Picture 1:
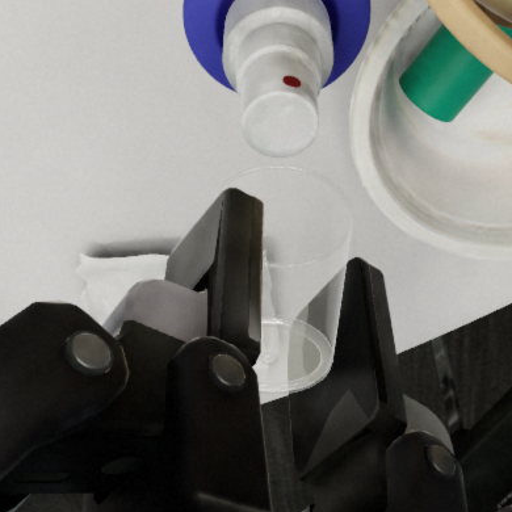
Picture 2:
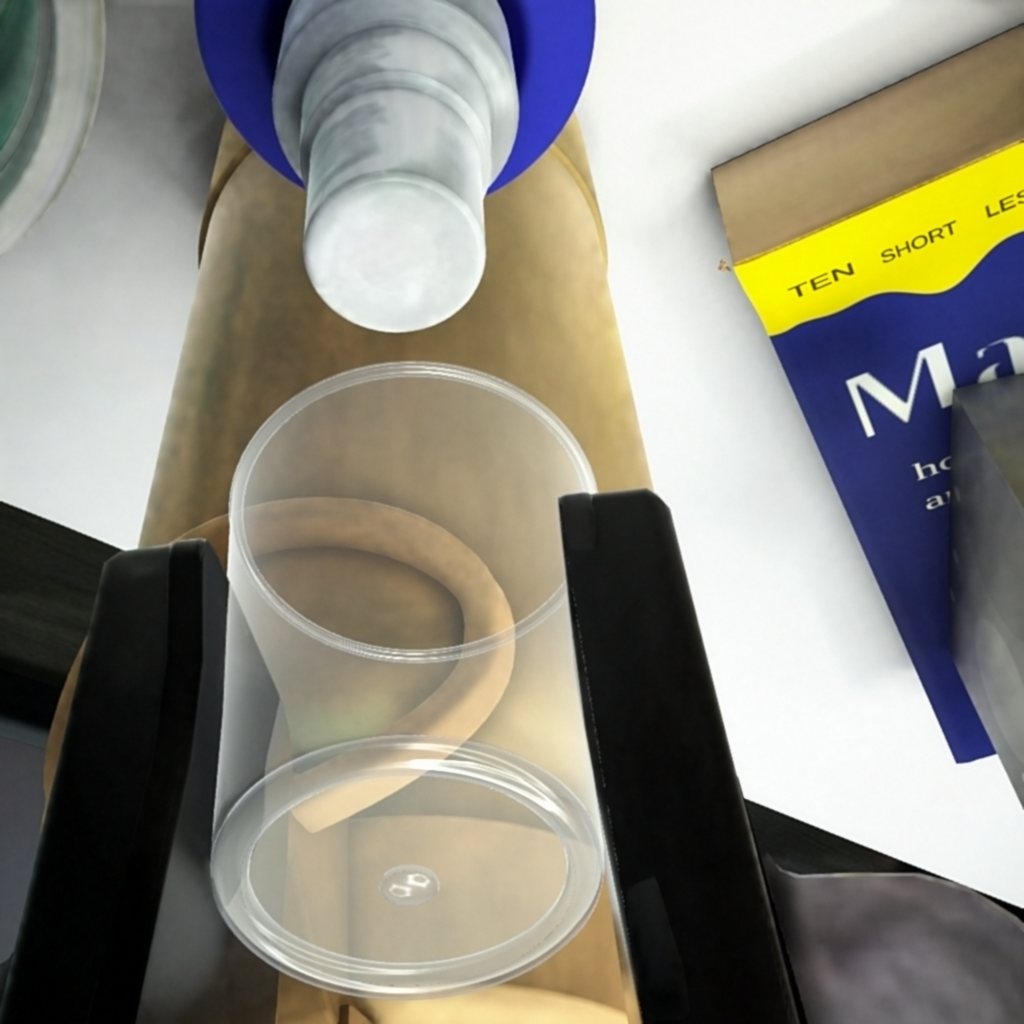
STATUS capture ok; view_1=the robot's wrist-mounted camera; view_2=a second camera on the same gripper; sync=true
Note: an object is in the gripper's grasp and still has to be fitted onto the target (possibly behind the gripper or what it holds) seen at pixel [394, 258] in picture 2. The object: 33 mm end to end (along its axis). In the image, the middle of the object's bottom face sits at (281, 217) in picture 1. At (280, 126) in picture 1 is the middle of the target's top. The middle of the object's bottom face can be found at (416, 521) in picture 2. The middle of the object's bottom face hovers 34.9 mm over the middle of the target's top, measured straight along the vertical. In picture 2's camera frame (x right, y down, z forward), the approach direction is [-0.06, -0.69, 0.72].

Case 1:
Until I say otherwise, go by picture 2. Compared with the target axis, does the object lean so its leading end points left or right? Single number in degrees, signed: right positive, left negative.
1
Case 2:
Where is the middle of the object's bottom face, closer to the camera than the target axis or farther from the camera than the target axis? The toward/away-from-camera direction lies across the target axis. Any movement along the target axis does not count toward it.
Farther
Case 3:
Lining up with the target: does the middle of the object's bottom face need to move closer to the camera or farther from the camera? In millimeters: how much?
Closer, 1.1 mm
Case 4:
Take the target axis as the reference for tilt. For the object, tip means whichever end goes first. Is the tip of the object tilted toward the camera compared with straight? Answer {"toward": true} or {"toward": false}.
{"toward": false}
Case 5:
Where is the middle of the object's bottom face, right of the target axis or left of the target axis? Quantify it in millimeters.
Right, 1.8 mm
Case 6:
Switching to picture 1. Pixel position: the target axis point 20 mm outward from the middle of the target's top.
(281, 179)
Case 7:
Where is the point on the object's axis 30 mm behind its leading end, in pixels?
(270, 344)
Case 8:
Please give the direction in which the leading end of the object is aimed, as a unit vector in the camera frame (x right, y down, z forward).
[0.05, -0.74, 0.67]
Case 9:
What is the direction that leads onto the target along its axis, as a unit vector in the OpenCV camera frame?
[-0.03, -0.67, 0.75]
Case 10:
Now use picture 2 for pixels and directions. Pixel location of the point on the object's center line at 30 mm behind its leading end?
(410, 842)
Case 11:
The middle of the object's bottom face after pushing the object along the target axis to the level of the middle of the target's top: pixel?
(413, 268)
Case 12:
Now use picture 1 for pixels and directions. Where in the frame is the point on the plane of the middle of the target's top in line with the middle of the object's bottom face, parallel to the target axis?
(277, 118)
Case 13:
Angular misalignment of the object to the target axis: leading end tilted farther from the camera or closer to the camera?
Closer
